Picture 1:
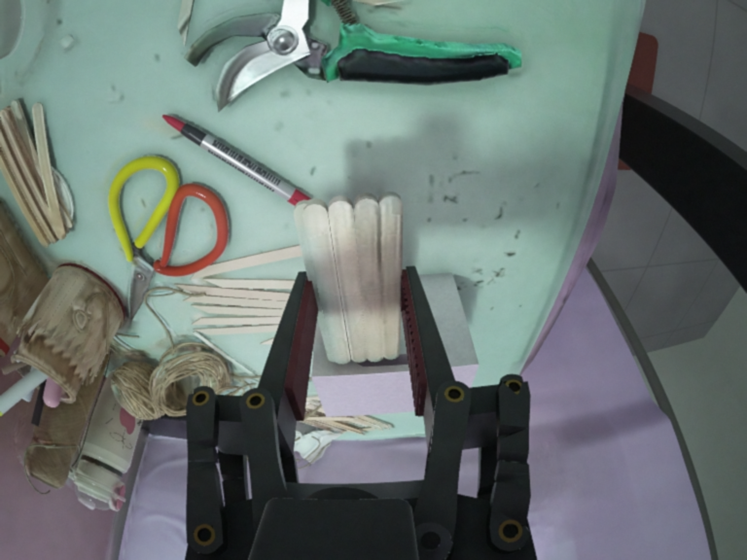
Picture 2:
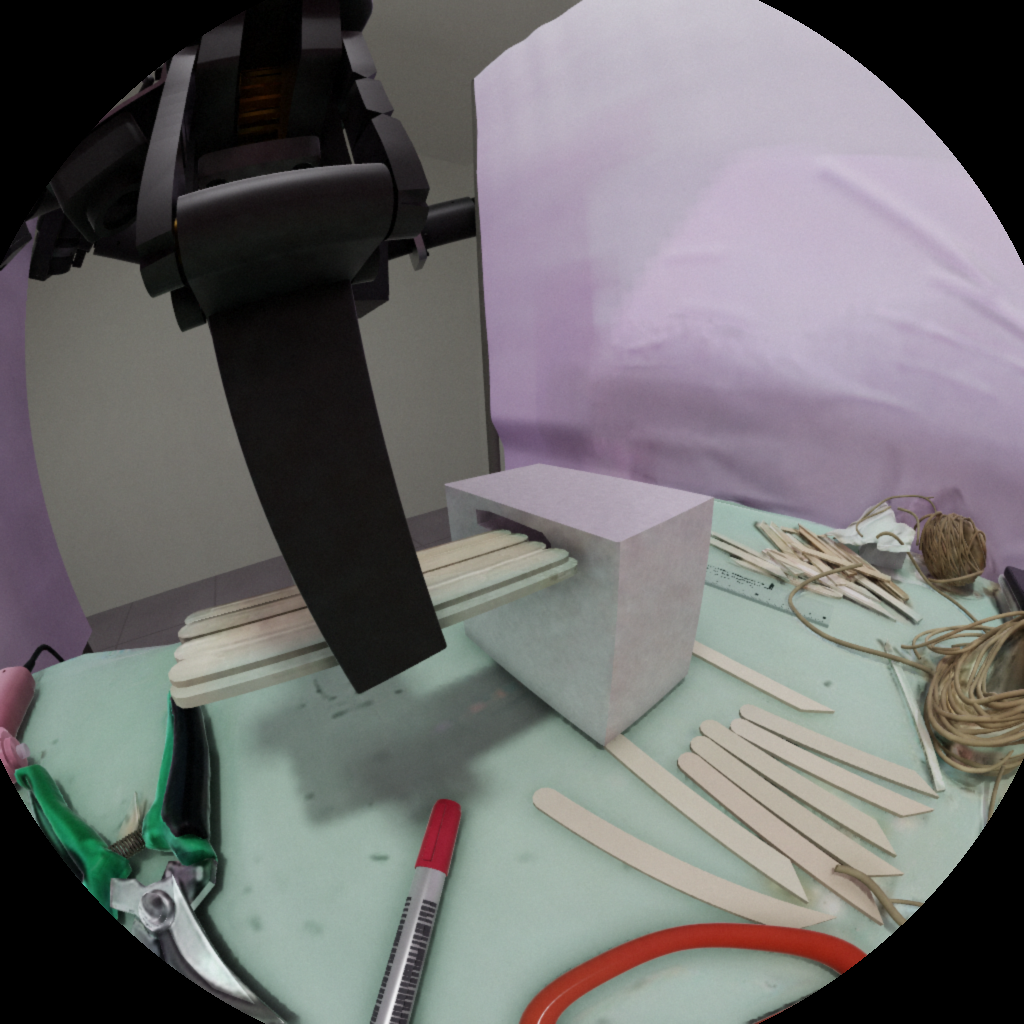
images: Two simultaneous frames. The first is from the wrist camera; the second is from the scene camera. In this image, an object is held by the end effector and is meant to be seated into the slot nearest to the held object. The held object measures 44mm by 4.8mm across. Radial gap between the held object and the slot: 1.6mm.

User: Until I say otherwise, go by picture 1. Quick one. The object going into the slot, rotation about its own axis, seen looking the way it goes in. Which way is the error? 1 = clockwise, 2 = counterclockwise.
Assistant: 2
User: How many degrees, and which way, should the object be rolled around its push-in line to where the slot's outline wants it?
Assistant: 2° clockwise.
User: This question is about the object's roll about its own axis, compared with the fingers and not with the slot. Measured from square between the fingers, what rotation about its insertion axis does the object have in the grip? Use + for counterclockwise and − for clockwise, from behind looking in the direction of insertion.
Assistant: 3°
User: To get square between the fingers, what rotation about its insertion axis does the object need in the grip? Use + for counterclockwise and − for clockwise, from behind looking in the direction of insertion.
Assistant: -3°
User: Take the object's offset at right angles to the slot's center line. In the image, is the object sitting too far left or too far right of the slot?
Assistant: Left
